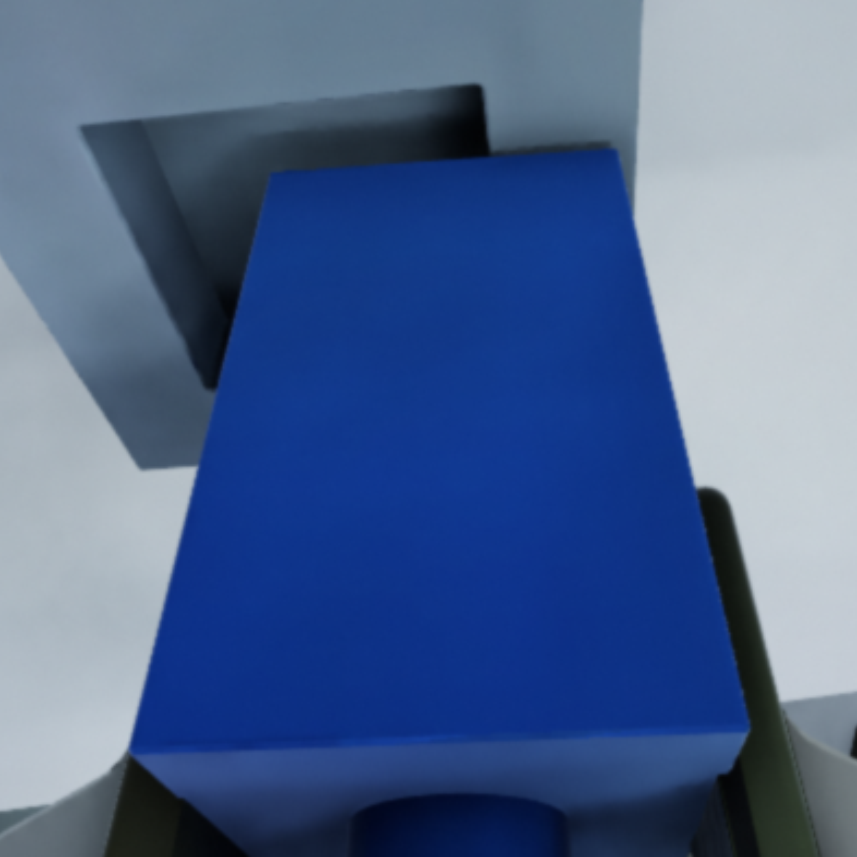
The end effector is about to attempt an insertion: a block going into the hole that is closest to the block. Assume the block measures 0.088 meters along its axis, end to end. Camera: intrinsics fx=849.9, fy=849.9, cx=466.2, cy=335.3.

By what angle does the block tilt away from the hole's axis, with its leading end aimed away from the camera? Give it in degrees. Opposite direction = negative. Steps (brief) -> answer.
If it were straight, the block would be seen about 42° from end-on
It's seen about 43° from end-on
Its back end leans 43 - 42 = 1° away from the camera, so its leading end points towards the camera
Final answer: -1
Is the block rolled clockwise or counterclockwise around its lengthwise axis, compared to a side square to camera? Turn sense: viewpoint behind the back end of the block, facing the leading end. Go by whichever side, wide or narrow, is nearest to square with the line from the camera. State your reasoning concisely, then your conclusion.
Across its leading end, its midline runs from (305, 295) to (610, 276)
Square to the camera, that would run from (303, 286) to (609, 285)
So it's rolled about 5° counterclockwise
Final answer: Counterclockwise
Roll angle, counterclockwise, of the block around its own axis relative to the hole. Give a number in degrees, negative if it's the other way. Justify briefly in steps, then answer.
Across its leading end, its midline runs from (305, 295) to (610, 276)
Matched to the hole, that would run from (306, 299) to (610, 272)
So it's rolled about 2° clockwise
Final answer: -2
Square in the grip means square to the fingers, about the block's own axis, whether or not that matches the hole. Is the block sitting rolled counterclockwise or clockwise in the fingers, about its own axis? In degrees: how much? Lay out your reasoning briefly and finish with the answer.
Across its leading end, its midline runs from (305, 295) to (610, 276)
Square in the fingers, that would run from (306, 297) to (610, 274)
So it's rolled about 1° clockwise
Final answer: Clockwise, 1°
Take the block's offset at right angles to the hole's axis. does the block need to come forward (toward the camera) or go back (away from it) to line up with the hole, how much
forward, 0.6 mm
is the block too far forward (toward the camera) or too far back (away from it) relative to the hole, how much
too far back, 0.6 mm
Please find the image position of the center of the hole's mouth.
(323, 262)
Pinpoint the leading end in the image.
(456, 285)
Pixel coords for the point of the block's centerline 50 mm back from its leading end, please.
(457, 613)
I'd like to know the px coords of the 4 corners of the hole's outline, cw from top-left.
(75, 126), (482, 82), (512, 367), (208, 392)
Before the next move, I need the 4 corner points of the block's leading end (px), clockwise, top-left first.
(268, 170), (618, 146), (603, 376), (333, 391)
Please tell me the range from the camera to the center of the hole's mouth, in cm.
12.5 cm
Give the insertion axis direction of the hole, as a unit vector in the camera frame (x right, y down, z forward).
[-0.01, -0.71, 0.70]
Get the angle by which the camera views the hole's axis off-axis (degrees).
41°
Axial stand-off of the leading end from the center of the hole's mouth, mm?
1.9 mm
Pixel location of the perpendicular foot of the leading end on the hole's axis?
(321, 271)
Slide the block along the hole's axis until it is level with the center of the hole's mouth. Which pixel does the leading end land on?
(456, 277)
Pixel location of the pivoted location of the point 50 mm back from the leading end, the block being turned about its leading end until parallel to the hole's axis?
(458, 608)
